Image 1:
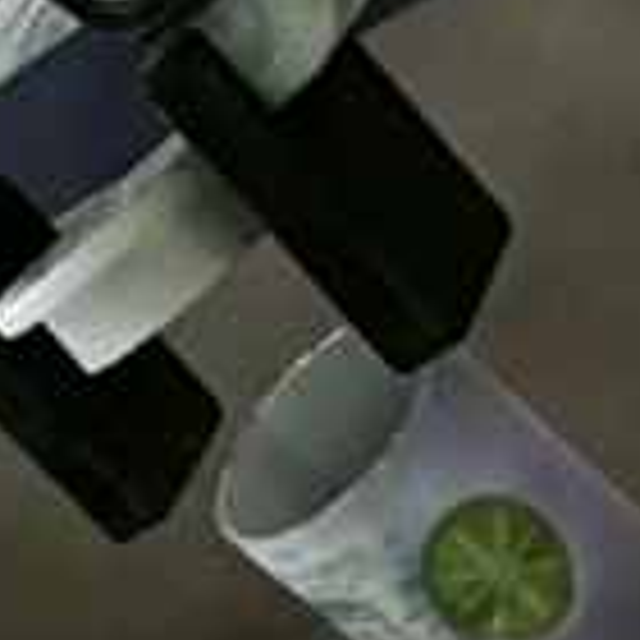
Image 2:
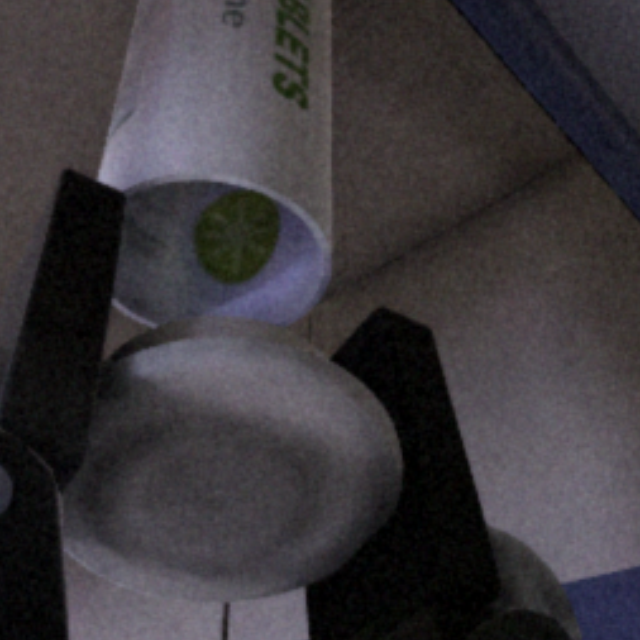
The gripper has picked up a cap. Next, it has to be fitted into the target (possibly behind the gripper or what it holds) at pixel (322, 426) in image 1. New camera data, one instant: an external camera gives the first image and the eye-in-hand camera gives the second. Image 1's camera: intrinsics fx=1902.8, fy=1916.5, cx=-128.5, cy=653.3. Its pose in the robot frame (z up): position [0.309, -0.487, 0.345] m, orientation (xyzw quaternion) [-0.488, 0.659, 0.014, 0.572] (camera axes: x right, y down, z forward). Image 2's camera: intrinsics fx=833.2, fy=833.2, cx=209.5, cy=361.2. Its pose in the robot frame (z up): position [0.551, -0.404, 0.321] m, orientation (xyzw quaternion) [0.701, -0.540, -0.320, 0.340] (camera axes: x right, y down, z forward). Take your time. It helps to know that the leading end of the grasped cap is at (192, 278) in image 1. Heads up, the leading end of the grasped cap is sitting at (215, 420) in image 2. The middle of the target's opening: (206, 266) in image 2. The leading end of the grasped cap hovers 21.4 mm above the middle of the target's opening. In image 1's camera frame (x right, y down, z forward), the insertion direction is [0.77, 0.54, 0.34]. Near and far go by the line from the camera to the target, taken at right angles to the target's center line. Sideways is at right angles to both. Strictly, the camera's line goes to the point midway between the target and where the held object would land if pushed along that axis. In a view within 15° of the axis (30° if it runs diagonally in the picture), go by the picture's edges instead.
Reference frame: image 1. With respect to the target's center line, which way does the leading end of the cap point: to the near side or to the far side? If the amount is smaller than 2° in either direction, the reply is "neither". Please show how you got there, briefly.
If it were straight, the cap would be seen about 69° from end-on
It's seen about 83° from end-on
Its tail end leans 83 - 69 = 14° to the far side, so its leading end points to the near side
Answer: near side
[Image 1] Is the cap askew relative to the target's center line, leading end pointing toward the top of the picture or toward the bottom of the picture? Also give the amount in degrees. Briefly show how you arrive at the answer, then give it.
Leading end at (192, 278)
10 mm back along its center line: (126, 201)
If it were straight, that would be at (119, 215)
The difference has a component of 15.9 px toward the top of the picture
At about 10.65 px/mm, that's 15.9 / 10.65 = 1.5 mm
Its tail end leans asin(1.5 / 10) = 9° that way, so its leading end points toward the bottom of the picture
Answer: down, 9°
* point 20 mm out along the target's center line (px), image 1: (183, 309)
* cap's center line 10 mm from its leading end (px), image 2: (218, 493)
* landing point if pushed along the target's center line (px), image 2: (229, 265)
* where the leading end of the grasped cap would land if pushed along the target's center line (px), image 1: (340, 405)
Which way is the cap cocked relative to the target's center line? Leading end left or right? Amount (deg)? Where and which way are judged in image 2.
left, 5°
